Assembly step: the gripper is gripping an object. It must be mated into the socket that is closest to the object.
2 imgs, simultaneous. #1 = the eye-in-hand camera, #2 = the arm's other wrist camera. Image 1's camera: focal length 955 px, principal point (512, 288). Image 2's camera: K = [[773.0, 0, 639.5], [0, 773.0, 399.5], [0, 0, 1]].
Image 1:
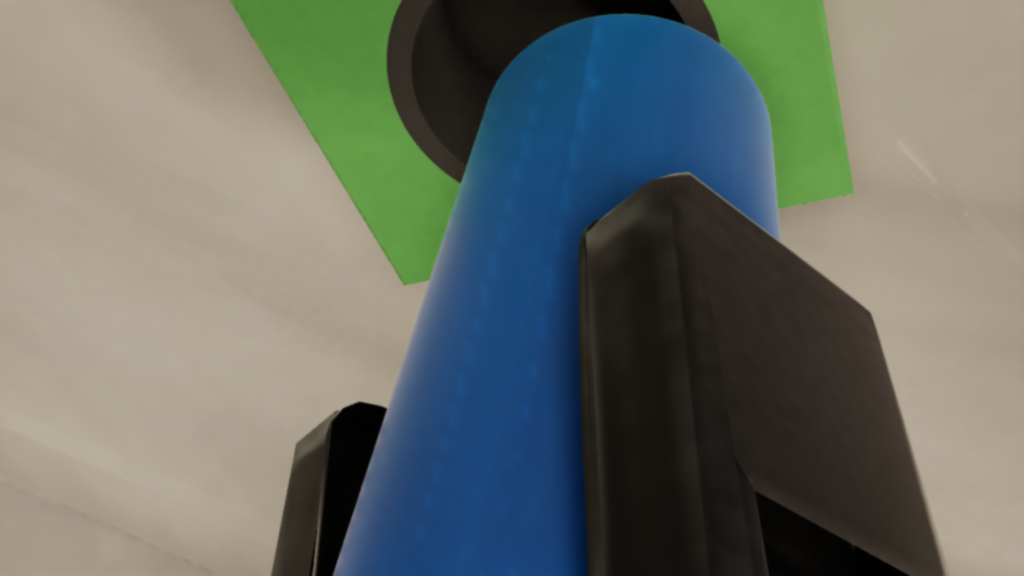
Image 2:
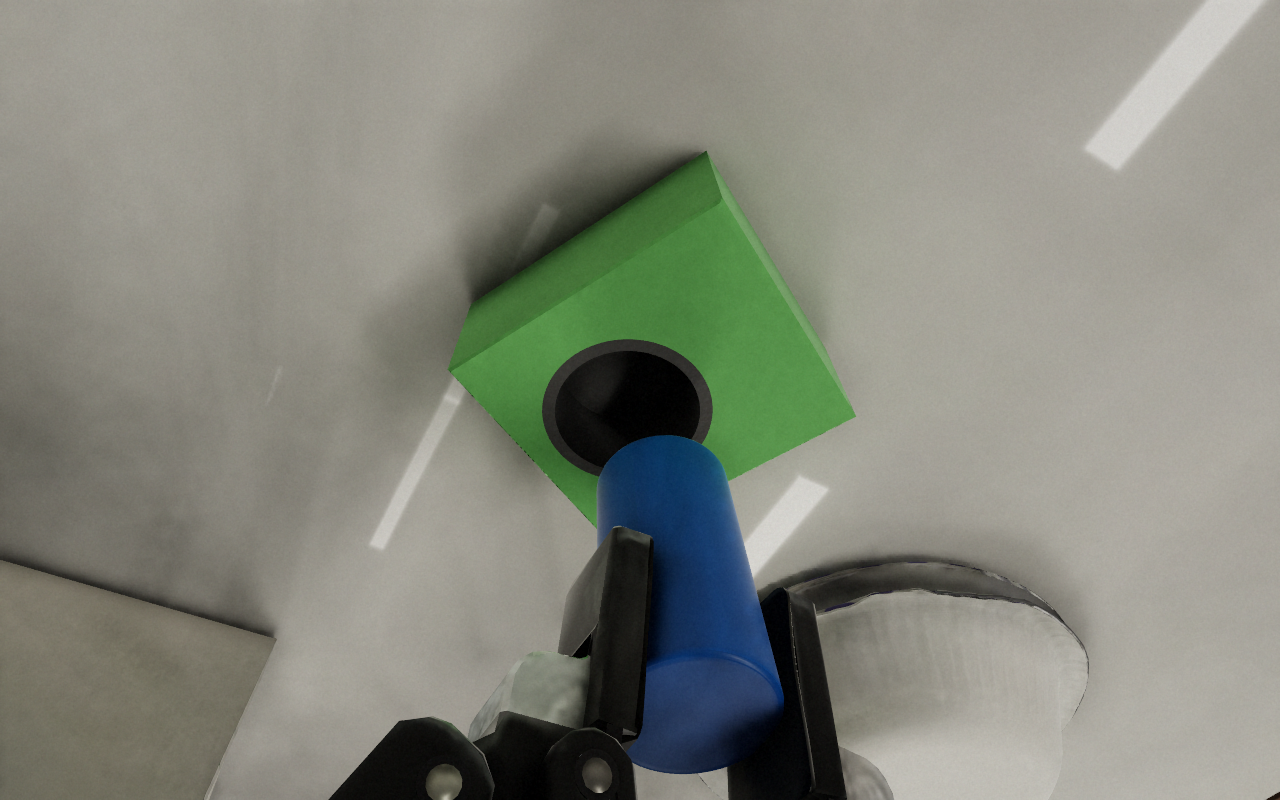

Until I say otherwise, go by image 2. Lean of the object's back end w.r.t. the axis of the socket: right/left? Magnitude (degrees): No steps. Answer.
right, 2°

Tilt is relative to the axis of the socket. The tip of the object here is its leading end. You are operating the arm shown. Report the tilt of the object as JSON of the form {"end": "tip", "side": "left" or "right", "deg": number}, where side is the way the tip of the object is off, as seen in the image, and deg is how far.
{"end": "tip", "side": "left", "deg": 2}

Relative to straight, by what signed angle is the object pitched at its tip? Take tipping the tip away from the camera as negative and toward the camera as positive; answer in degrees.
-3°

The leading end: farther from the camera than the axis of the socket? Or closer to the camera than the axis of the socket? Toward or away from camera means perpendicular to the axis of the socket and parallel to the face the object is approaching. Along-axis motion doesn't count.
farther

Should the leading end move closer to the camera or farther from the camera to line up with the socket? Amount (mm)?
closer, 7.5 mm
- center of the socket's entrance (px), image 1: (552, 82)
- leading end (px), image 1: (624, 142)
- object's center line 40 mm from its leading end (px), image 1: (587, 445)
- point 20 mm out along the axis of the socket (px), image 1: (538, 184)
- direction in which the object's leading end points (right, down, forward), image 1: [0.15, -0.67, 0.73]
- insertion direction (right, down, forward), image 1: [0.10, -0.70, 0.70]
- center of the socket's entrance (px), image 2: (627, 414)
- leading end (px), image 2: (662, 488)
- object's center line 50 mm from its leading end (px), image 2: (685, 663)
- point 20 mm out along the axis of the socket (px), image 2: (628, 465)
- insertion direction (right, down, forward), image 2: [-0.02, -0.55, 0.84]
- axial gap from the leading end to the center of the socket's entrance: 19.3 mm
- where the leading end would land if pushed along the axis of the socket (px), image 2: (658, 438)
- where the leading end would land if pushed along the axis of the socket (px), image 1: (627, 45)
